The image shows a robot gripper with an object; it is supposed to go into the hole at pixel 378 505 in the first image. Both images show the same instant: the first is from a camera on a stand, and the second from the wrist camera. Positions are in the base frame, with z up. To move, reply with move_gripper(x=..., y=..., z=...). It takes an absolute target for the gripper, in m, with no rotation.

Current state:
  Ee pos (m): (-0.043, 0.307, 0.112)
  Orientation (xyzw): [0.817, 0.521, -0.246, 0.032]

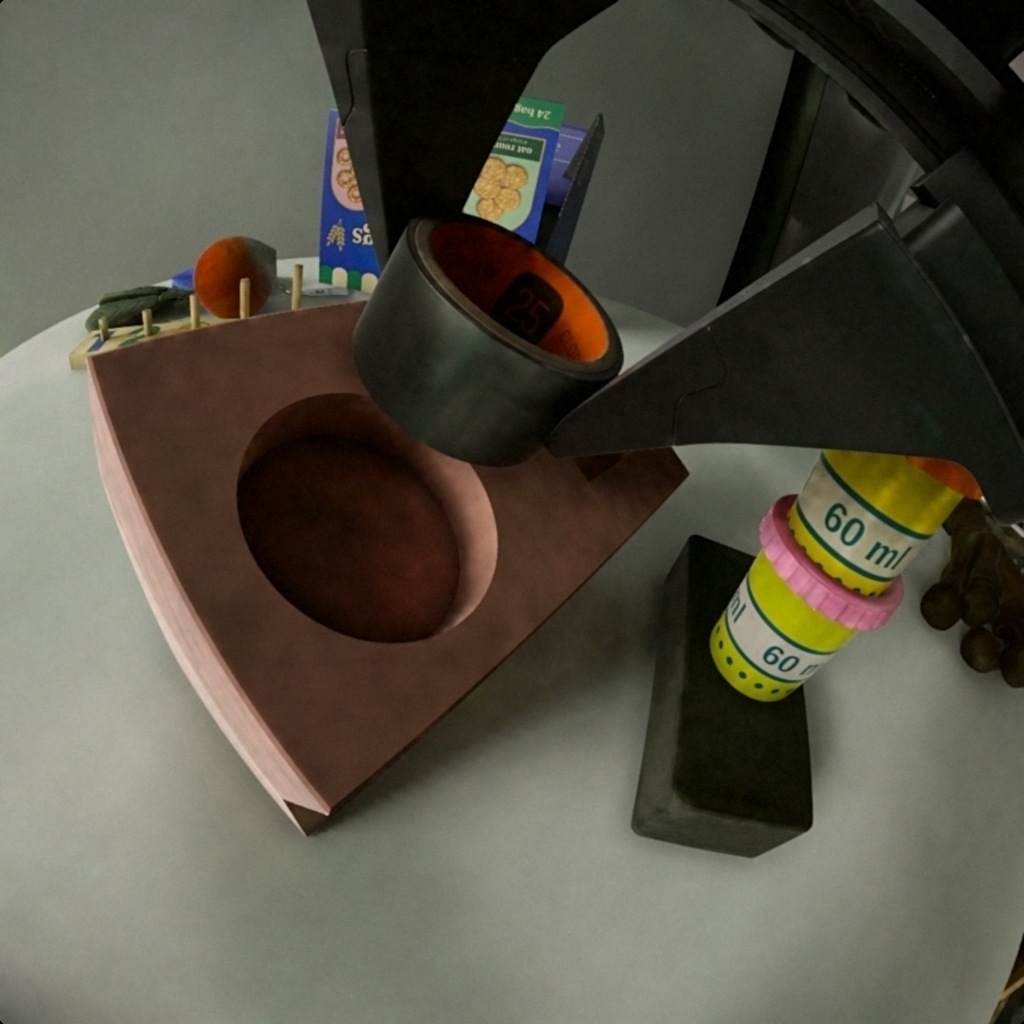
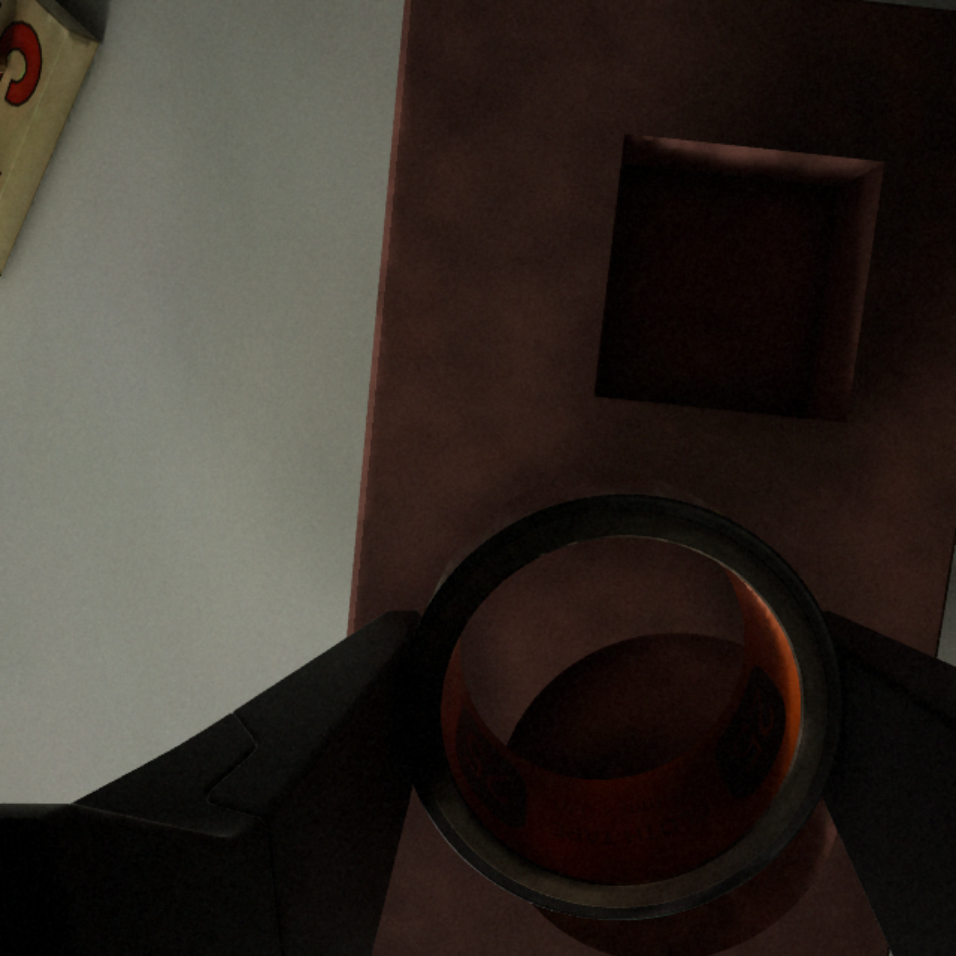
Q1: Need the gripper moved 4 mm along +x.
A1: move_gripper(x=-0.039, y=0.307, z=0.112)
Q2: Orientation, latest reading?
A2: [0.817, 0.521, -0.246, 0.032]
